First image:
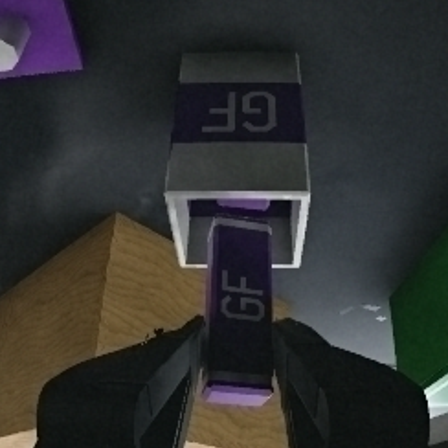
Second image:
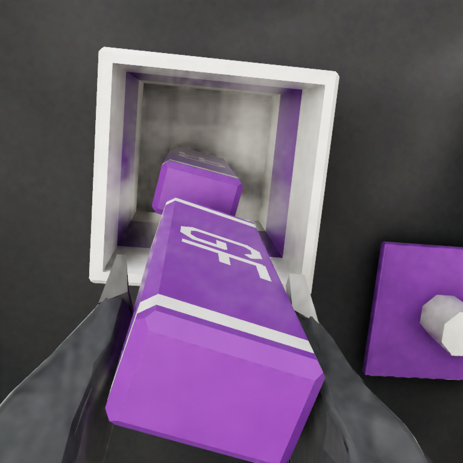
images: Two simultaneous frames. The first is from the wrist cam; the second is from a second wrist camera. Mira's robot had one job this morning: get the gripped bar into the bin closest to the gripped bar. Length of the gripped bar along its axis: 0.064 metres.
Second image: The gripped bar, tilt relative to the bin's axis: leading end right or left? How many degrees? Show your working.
Leading end at (204, 236)
50 mm back along its center line: (212, 338)
If it were straight, that would be at (215, 326)
The difference has a component of 3.3 px left
At about 8.16 px/mm, that's 3.3 / 8.16 = 0.4 mm
Its tail end leans asin(0.4 / 50) = 0° that way
=> 0 degrees
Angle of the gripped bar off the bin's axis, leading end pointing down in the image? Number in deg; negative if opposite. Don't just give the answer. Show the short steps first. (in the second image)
Leading end at (204, 236)
50 mm back along its center line: (212, 338)
If it were straight, that would be at (215, 326)
The difference has a component of 11.9 px down in the image
At about 7.65 px/mm, that's 11.9 / 7.65 = 1.6 mm
Its tail end leans asin(1.6 / 50) = 2° that way, so its leading end points up in the image
=> -2
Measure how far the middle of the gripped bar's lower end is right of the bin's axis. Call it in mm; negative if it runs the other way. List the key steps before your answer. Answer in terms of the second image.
Leading end at (204, 236), bin at (211, 180)
Gap along the axis ≈ 3.7 mm
Pushed straight in, it lands at (204, 232)
Its miss has a component of 7.8 px left
Scale that way ≈ 4.63 px/mm
Offset = 7.8 / 4.63 = 1.7 mm
=> -1.7
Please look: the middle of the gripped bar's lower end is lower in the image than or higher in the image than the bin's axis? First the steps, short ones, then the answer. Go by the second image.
Leading end at (204, 236), bin at (211, 180)
Gap along the axis ≈ 3.7 mm
Pushed straight in, it lands at (204, 232)
Its miss has a component of 52.6 px down in the image
Scale that way ≈ 4.57 px/mm
Offset = 52.6 / 4.57 = 11.5 mm
=> lower
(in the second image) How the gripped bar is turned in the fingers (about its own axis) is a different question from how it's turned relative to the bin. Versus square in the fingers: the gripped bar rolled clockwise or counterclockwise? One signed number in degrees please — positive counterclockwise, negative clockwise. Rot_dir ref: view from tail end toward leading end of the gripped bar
-14
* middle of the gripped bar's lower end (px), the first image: (239, 225)
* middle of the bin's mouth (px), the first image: (238, 234)
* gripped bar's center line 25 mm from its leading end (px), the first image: (238, 285)
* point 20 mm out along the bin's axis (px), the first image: (237, 281)
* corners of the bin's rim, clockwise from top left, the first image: (173, 199), (301, 199), (293, 265), (185, 264)
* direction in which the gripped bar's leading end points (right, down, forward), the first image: [0.02, -0.87, 0.50]
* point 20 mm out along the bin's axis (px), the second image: (215, 193)
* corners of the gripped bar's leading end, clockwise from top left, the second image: (169, 192), (259, 223), (238, 278), (149, 250)
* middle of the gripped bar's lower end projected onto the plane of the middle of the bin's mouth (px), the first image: (239, 216)
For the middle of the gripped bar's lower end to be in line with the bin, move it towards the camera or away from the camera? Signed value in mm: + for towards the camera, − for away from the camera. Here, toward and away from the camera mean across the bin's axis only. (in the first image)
-11.6
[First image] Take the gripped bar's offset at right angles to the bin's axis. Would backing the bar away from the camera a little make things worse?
No
